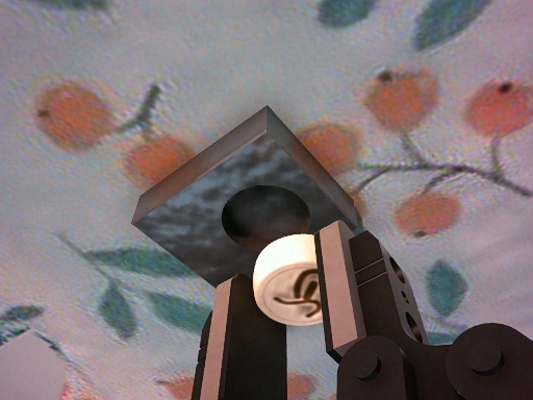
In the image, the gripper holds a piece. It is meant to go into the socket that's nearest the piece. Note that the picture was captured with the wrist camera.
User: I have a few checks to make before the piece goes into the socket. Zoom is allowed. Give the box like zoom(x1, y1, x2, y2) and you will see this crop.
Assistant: zoom(130, 60, 440, 370)
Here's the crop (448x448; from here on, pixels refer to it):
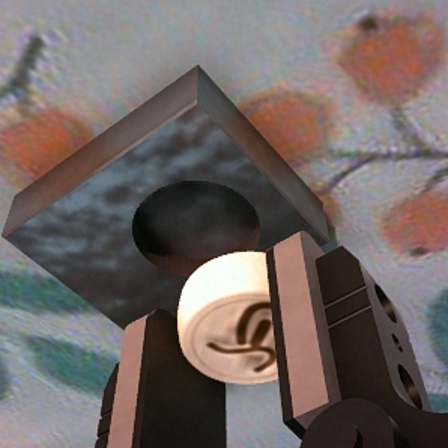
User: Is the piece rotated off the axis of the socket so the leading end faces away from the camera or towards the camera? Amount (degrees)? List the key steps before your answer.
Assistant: Leading end at [246, 299]
10 mm back along its center line: [249, 340]
If it were straight, that would be at [248, 342]
The difference has a component of 1.6 px towards the camera
At about 3.77 px/mm, that's 1.6 / 3.77 = 0.4 mm
Its tail end leans asin(0.4 / 10) = 2° that way, so its leading end points away from the camera
=> away, 2°
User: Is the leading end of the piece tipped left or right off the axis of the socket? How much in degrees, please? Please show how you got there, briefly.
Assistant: Leading end at [246, 299]
10 mm back along its center line: [249, 340]
If it were straight, that would be at [248, 342]
The difference has a component of 1.0 px right
At about 5.77 px/mm, that's 1.0 / 5.77 = 0.2 mm
Its tail end leans asin(0.2 / 10) = 1° that way, so its leading end points left
=> left, 1°
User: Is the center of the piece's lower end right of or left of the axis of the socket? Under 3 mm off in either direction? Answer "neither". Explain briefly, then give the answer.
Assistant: Leading end at [246, 299], socket at [196, 231]
Gap along the axis ≈ 24.9 mm
Pushed straight in, it lands at [242, 212]
Its miss has a component of 46.4 px right
Scale that way ≈ 4.69 px/mm
Offset = 46.4 / 4.69 = 9.9 mm
=> right
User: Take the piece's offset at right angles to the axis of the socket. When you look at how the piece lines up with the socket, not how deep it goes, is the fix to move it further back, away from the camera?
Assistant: Yes
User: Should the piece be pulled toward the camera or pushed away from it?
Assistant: pushed
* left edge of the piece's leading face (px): [180, 301]
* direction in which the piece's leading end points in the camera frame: [0.00, -0.60, 0.80]
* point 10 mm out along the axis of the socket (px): [195, 264]
